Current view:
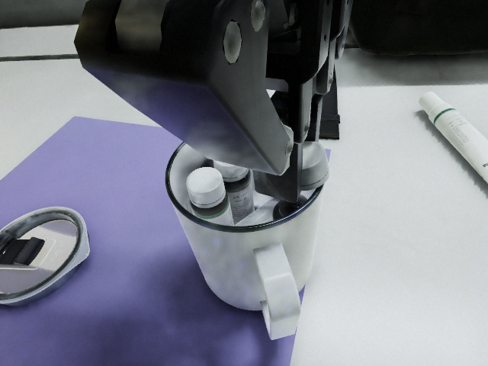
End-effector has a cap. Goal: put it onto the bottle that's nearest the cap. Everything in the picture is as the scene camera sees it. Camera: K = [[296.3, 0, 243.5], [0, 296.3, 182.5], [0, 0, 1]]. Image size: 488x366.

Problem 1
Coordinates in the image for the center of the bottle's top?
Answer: (293, 203)

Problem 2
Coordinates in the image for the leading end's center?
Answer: (307, 175)

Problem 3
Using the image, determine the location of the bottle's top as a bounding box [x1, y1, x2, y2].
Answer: [278, 192, 308, 215]

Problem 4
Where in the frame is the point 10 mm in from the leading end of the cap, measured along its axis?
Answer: (303, 159)

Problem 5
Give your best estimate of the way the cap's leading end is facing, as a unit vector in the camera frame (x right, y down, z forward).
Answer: [0.33, 0.70, 0.63]

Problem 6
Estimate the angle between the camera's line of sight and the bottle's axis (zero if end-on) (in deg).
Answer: 39°

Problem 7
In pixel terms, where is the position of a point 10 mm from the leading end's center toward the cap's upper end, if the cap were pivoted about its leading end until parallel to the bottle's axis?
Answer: (308, 160)

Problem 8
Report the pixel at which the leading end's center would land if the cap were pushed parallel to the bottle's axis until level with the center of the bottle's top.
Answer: (304, 203)

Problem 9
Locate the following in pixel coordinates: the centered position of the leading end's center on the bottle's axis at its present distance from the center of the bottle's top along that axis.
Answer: (295, 175)

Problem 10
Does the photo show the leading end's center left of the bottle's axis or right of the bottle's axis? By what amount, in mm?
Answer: right, 6 mm

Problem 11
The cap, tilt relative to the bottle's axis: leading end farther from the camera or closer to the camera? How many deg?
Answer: closer, 3°

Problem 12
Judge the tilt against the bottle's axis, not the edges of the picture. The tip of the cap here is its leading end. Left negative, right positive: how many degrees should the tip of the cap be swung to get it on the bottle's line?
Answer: -15°

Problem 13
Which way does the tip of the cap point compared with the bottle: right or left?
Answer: Right
